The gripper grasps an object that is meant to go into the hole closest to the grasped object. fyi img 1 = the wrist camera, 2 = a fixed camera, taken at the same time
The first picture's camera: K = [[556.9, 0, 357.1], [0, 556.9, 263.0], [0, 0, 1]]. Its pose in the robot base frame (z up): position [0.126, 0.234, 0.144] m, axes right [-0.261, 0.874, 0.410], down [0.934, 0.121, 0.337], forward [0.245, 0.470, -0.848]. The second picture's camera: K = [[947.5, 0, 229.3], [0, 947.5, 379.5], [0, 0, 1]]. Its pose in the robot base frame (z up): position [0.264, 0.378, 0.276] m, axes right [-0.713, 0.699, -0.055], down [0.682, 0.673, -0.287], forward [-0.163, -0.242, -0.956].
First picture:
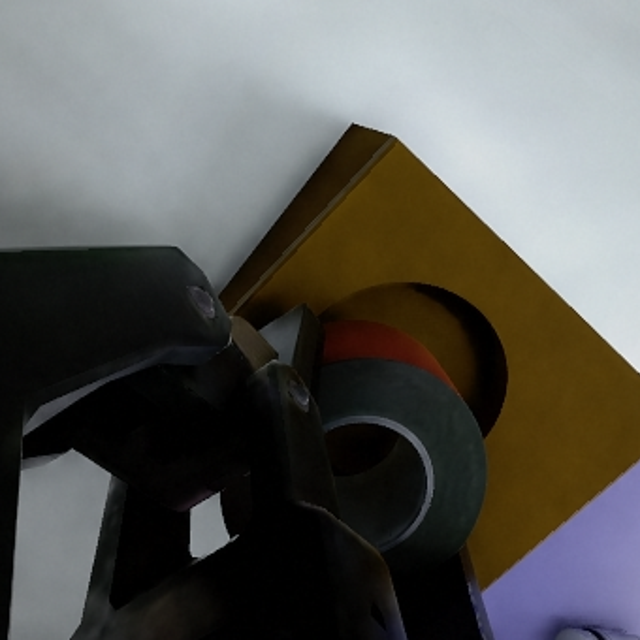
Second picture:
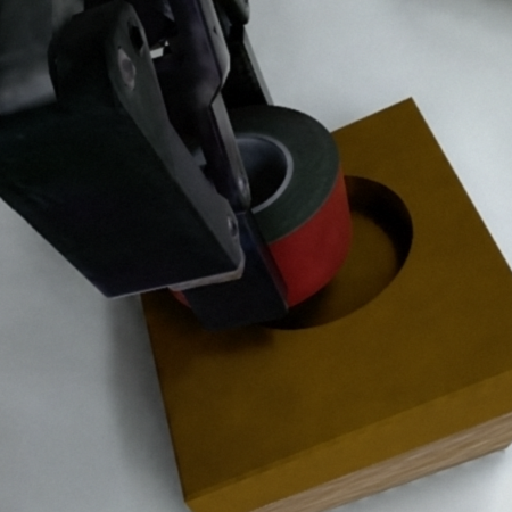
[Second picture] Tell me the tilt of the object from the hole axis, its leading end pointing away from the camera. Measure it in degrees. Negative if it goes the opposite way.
2
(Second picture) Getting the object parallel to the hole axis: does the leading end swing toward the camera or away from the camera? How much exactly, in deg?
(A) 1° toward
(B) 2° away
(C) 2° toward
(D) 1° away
C
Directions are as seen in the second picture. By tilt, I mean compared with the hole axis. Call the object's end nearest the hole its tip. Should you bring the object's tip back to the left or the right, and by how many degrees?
The right, 7°
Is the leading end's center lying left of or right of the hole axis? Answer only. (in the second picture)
left
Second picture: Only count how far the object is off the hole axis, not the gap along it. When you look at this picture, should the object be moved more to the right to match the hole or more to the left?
right
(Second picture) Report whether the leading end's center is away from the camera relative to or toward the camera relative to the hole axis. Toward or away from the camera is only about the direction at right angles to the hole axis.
away
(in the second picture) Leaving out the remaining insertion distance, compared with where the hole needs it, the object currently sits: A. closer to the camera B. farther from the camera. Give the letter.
B
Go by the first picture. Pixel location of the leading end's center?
(345, 424)
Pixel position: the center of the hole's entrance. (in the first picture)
(398, 387)
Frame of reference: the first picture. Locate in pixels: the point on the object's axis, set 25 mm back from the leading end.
(358, 486)
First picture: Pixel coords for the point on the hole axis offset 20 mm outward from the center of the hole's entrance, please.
(405, 432)
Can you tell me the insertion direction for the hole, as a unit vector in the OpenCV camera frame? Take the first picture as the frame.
[-0.01, -0.26, 0.97]
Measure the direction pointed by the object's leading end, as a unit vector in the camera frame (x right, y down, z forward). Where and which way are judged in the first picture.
[-0.12, -0.19, 0.98]
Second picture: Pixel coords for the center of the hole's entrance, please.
(311, 248)
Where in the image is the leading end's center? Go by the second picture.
(254, 243)
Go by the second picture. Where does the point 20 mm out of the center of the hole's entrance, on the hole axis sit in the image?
(289, 196)
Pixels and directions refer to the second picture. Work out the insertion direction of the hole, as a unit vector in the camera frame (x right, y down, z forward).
[0.34, 0.54, 0.77]
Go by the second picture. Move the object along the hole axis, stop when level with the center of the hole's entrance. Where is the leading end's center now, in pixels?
(260, 256)
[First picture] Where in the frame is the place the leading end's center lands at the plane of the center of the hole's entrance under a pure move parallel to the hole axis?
(345, 412)
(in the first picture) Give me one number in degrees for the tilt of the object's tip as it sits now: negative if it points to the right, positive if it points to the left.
+7°
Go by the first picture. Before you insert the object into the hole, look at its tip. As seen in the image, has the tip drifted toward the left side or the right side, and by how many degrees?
The left side, 7 degrees
